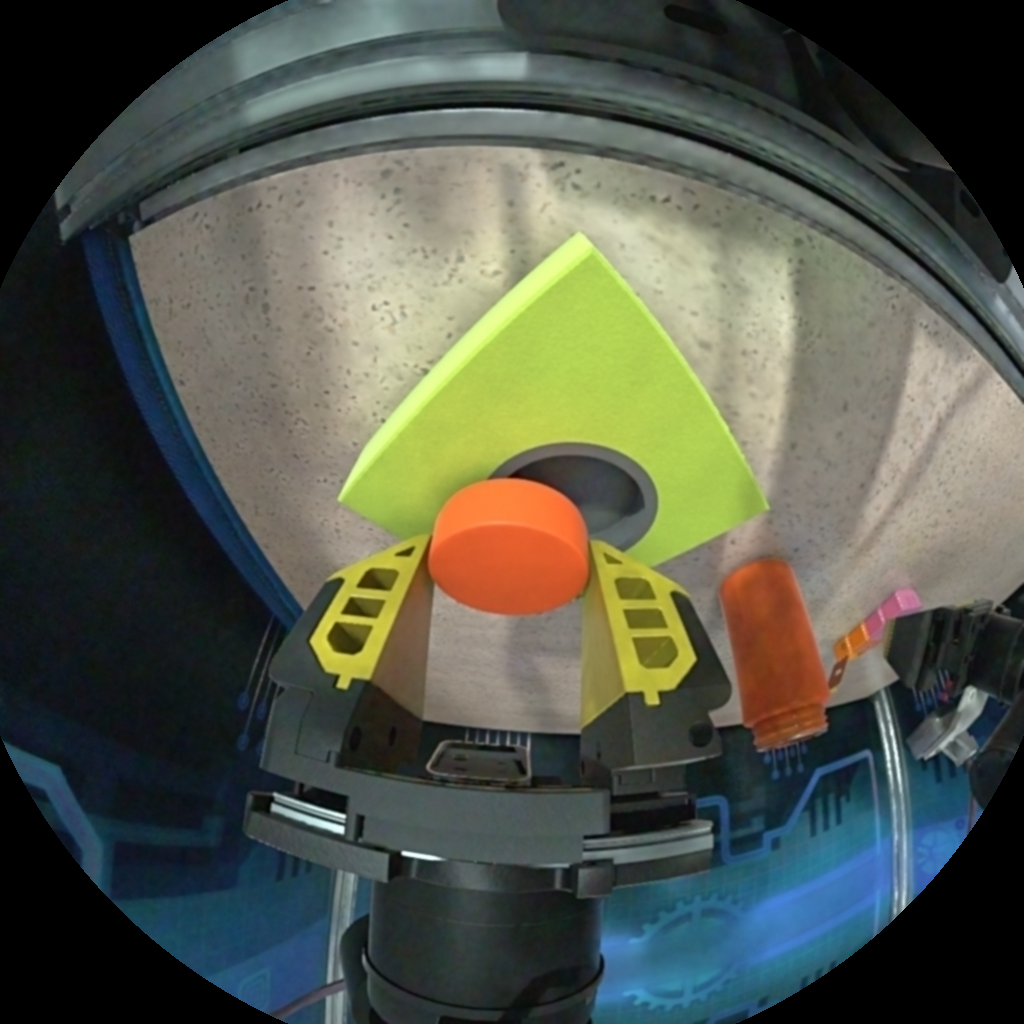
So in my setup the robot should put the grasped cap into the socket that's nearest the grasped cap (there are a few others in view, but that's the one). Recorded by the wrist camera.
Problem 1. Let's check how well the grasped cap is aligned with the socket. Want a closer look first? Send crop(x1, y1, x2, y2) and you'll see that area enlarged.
crop(320, 270, 760, 710)
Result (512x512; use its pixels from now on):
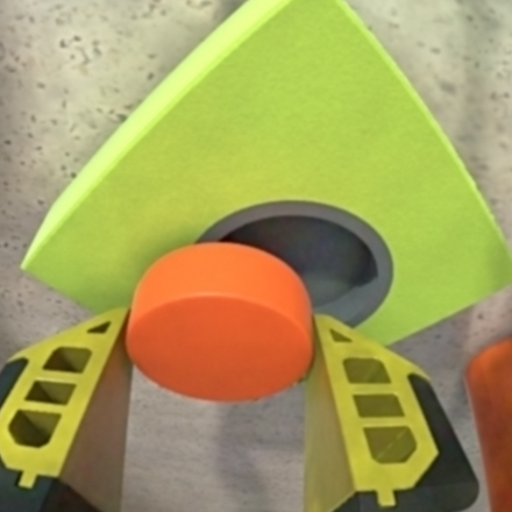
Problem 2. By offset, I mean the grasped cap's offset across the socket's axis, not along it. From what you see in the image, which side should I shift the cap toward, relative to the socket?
The right
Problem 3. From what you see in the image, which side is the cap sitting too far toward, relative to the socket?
The left
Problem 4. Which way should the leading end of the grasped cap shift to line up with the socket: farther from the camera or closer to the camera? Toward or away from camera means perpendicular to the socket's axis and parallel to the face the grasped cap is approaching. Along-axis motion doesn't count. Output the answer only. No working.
Closer
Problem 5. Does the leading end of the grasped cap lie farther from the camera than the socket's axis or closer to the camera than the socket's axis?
Farther
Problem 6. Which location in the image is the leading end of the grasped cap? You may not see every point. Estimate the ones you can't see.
[222, 306]
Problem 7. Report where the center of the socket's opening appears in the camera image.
[289, 284]
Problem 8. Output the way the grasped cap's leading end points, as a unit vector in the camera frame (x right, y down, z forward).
[0.06, -0.72, 0.69]
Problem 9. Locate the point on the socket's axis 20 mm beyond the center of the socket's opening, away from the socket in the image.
[291, 341]
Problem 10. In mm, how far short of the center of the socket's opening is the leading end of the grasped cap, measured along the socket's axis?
4.8 mm
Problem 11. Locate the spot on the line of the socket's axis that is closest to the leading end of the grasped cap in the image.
[289, 297]
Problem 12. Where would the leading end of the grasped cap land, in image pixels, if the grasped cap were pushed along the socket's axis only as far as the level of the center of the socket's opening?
[223, 294]
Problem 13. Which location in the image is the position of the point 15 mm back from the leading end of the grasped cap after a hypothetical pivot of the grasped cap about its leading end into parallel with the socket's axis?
[218, 349]
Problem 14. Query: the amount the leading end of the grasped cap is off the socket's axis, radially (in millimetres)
19.9 mm
